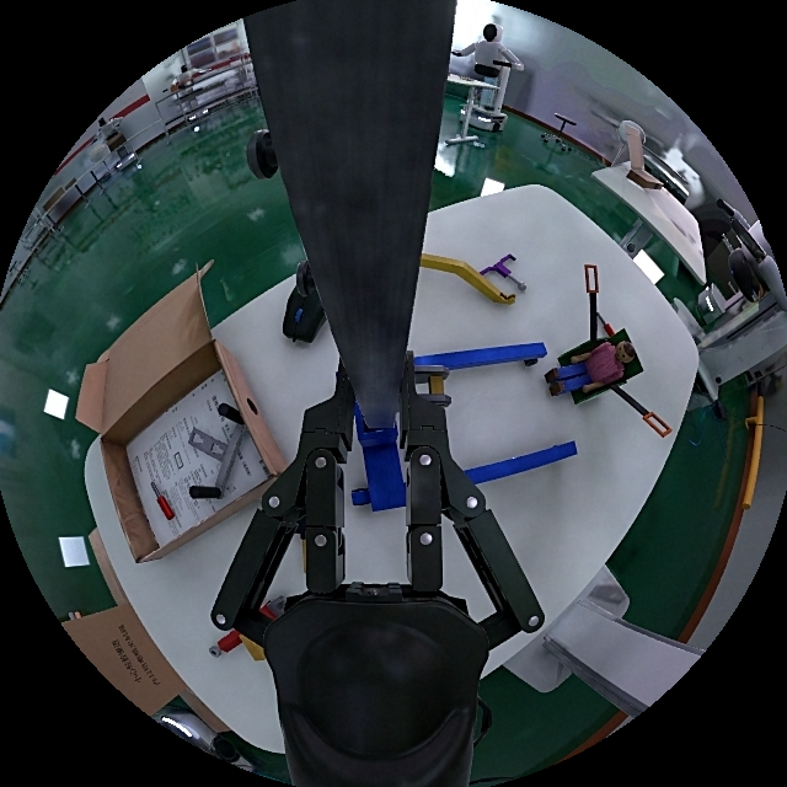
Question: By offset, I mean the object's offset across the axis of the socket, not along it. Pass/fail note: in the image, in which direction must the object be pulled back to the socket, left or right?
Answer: Left

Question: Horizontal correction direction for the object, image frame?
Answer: left

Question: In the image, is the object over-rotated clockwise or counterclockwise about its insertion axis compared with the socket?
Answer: clockwise

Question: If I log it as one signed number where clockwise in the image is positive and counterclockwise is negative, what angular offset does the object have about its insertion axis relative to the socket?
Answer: 9°

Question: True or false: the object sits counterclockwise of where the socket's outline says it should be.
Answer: False.
